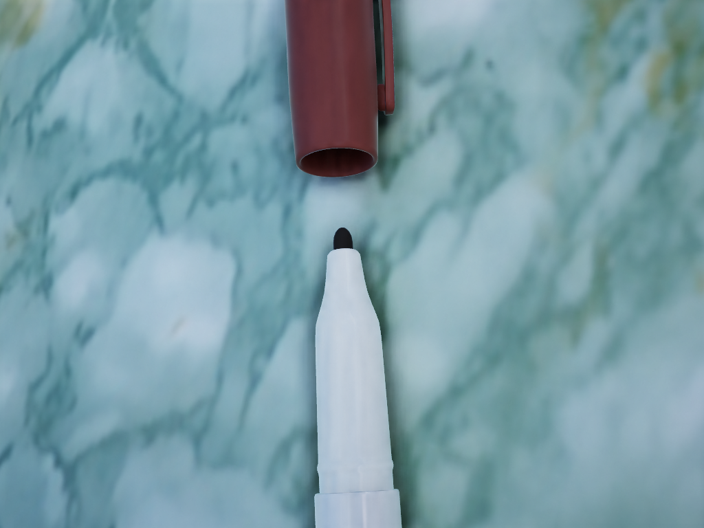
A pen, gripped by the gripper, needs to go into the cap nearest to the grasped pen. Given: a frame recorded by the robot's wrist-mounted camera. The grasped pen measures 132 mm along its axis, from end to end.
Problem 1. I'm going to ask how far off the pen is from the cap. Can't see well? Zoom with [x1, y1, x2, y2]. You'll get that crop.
[190, 100, 530, 440]
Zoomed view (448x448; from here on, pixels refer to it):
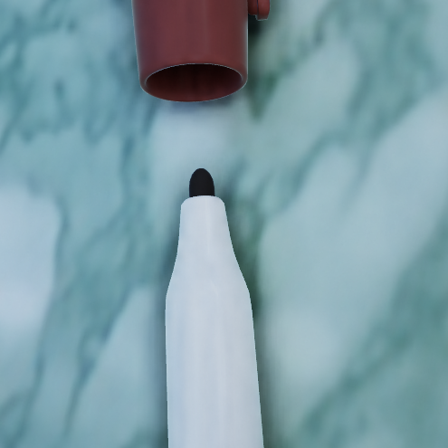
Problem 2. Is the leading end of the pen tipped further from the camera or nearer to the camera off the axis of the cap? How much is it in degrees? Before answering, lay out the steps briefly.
If it were straight, the pen would be seen about 72° from end-on
It's seen about 72° from end-on
Its tail end leans 72 - 72 = 0°
So: 0°
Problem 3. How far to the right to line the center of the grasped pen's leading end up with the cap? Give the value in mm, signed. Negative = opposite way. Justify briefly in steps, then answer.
Leading end at (200, 168), cap at (193, 83)
Gap along the axis ≈ 8.0 mm
Pushed straight in, it lands at (196, 91)
Its miss has a component of 2.2 px to the right
Scale that way ≈ 10.17 px/mm
Offset = 2.2 / 10.17 = 0.2 mm
So: -0.2
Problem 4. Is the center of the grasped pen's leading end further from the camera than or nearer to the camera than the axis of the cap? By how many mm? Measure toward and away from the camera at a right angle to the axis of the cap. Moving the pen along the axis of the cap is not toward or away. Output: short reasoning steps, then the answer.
Leading end at (200, 168), cap at (193, 83)
Gap along the axis ≈ 8.0 mm
Pushed straight in, it lands at (196, 91)
Its miss has a component of 8.2 px further from the camera
Scale that way ≈ 3.83 px/mm
Offset = 8.2 / 3.83 = 2.1 mm
So: 2.1 mm further
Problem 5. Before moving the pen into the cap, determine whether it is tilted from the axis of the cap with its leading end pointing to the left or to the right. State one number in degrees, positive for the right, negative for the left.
0
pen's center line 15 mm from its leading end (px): (208, 320)
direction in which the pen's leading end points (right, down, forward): [-0.06, -0.96, 0.26]
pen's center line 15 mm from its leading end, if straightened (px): (208, 320)
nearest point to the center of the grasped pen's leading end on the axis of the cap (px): (198, 161)
